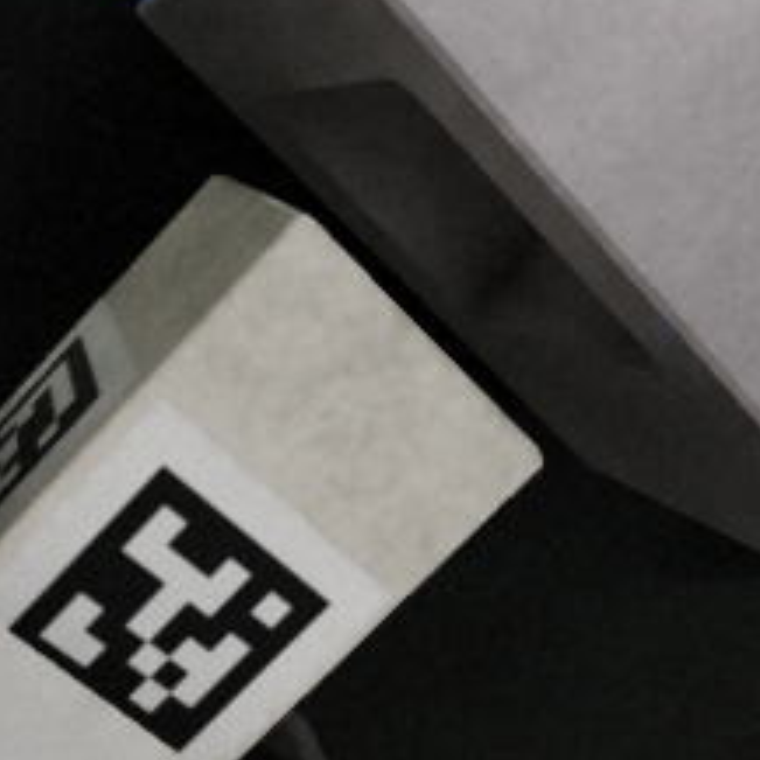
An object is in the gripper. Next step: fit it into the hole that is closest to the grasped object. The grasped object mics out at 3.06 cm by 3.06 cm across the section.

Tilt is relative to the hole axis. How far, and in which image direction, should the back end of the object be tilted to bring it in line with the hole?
2.7° to the right
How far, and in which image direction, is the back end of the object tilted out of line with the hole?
2.7° to the left
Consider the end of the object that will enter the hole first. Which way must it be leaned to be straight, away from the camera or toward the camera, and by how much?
Away from the camera, 4.0°
